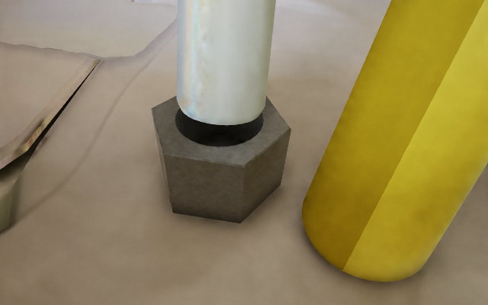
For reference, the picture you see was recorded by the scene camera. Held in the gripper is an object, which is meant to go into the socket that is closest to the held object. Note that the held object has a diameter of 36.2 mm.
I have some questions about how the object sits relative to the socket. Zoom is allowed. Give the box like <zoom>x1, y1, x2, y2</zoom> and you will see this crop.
<zoom>100, 0, 320, 220</zoom>
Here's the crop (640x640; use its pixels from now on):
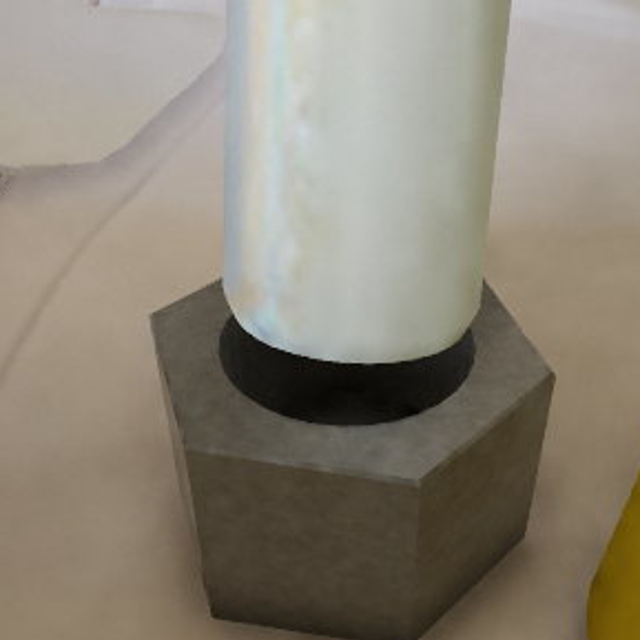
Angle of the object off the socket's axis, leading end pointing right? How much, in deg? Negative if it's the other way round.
-3
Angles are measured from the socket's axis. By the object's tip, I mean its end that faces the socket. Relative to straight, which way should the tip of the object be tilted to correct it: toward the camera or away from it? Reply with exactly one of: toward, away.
away
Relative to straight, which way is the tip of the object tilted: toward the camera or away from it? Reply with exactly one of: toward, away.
toward
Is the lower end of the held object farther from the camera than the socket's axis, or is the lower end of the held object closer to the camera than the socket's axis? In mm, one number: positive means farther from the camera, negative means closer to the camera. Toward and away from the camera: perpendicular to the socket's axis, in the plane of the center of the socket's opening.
0.6
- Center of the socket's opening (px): (348, 341)
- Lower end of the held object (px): (352, 311)
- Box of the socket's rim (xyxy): [219, 272, 475, 426]
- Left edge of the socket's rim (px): (218, 340)
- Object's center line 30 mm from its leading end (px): (365, 93)
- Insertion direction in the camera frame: [-0.05, 0.74, 0.68]
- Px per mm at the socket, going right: 6.8
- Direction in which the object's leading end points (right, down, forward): [-0.09, 0.85, 0.52]
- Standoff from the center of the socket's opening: 4.9 mm
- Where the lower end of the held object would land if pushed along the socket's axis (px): (351, 339)
